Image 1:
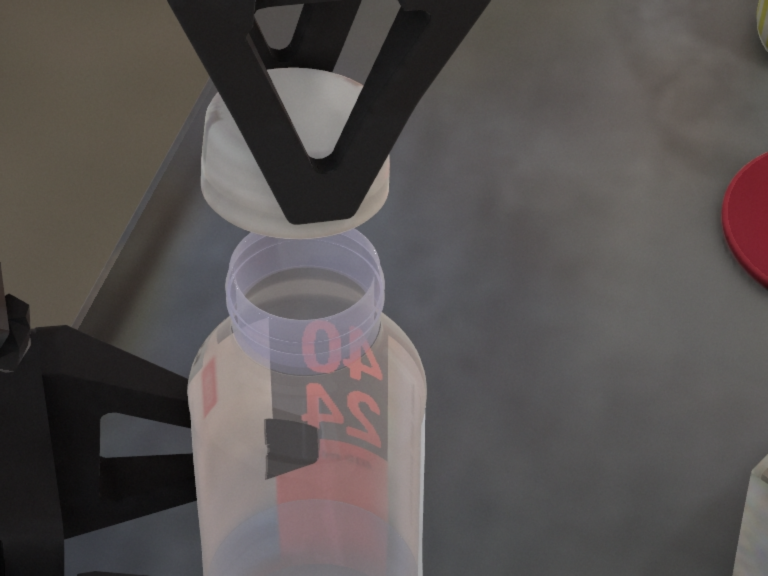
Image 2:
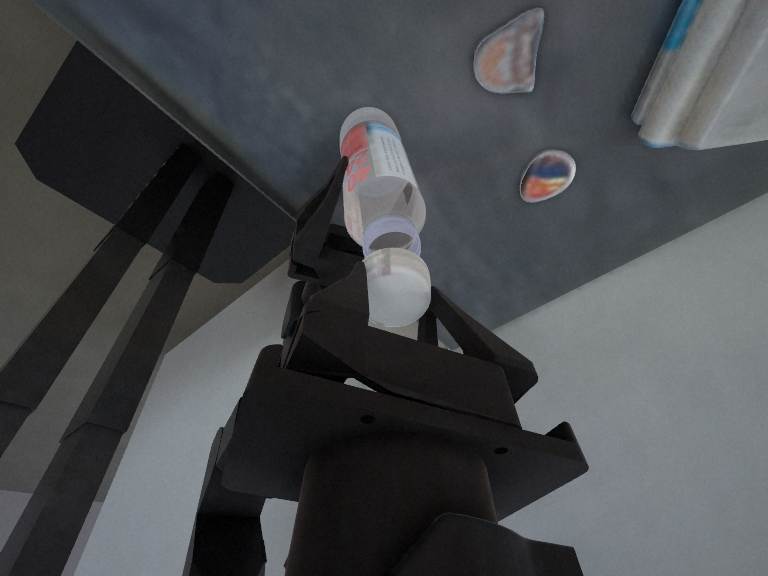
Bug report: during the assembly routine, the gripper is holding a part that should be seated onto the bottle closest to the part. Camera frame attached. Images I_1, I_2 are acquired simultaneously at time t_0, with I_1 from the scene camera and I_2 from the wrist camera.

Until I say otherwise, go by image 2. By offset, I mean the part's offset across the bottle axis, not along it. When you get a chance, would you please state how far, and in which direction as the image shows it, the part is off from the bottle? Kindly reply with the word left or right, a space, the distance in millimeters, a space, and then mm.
left 3.2 mm

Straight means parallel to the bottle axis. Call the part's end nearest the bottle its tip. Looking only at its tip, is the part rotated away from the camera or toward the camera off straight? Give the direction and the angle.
Away from the camera, 9°

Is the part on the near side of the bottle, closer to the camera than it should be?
Yes

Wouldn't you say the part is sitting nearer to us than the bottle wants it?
Yes

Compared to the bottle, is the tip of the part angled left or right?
Right.
